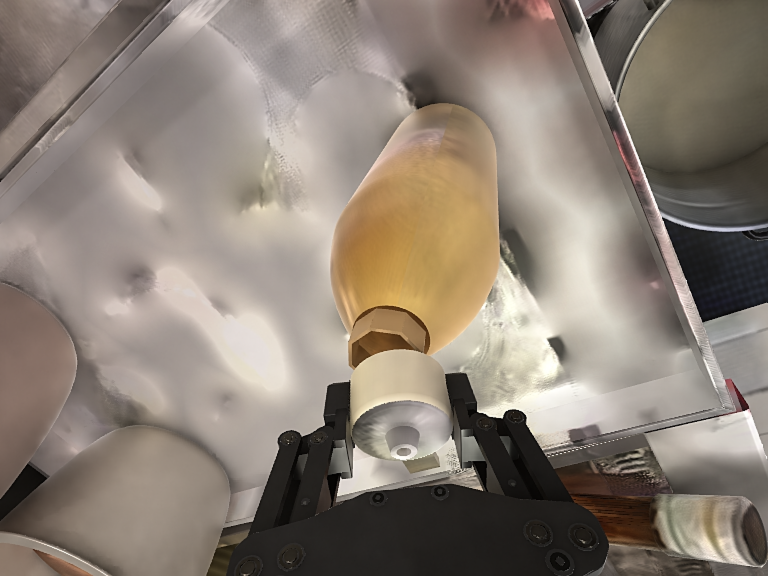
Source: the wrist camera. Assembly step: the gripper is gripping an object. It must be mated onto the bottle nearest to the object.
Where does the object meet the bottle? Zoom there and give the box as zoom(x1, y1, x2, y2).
zoom(320, 290, 510, 480)
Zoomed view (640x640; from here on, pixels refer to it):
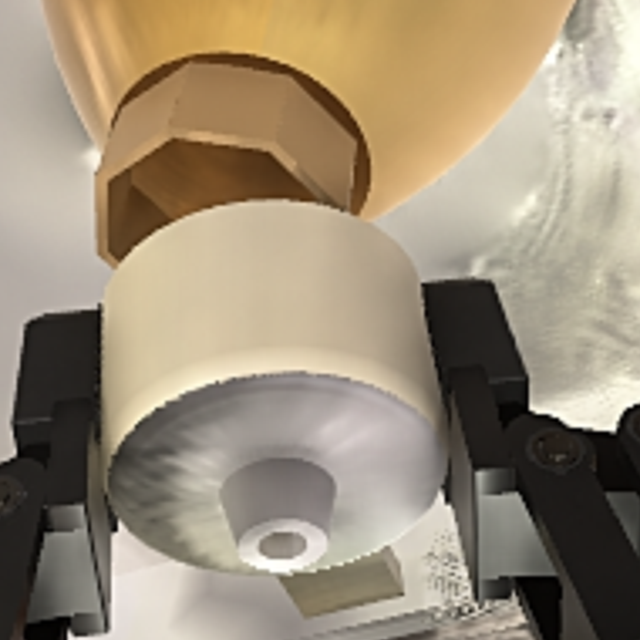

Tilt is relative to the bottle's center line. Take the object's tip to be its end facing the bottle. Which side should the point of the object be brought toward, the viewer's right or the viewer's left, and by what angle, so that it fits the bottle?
The viewer's right, 13°

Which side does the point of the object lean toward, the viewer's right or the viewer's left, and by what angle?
The viewer's left, 13°

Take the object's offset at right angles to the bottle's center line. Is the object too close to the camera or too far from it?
Too far
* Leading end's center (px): (261, 306)
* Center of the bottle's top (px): (217, 233)
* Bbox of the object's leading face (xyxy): [102, 191, 422, 408]
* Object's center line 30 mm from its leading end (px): (280, 537)
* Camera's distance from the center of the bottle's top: 18.1 cm
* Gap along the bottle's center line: 5.8 mm
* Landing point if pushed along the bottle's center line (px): (269, 272)
